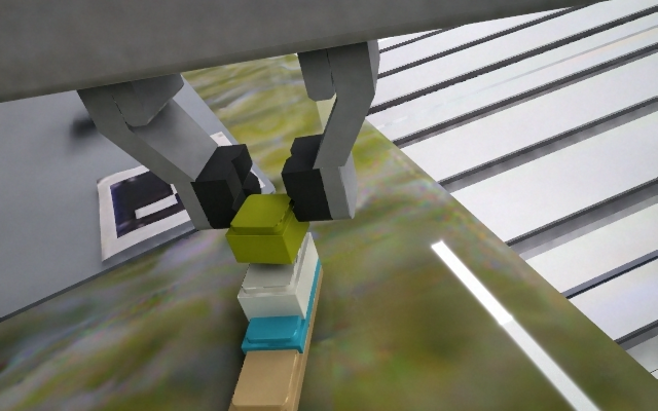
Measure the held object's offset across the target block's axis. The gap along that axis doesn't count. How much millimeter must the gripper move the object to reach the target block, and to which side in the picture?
2 mm to the left
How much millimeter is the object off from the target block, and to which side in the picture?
2 mm to the right
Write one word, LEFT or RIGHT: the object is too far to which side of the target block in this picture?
RIGHT
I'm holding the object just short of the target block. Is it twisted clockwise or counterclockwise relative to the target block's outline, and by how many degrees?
Clockwise, 8 degrees.
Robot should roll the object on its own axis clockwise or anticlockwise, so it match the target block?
anticlockwise
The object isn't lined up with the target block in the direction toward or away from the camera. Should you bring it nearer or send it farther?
Nearer
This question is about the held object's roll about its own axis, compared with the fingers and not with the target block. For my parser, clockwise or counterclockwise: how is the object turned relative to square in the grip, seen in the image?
clockwise
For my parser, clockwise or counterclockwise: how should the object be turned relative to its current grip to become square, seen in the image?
counterclockwise
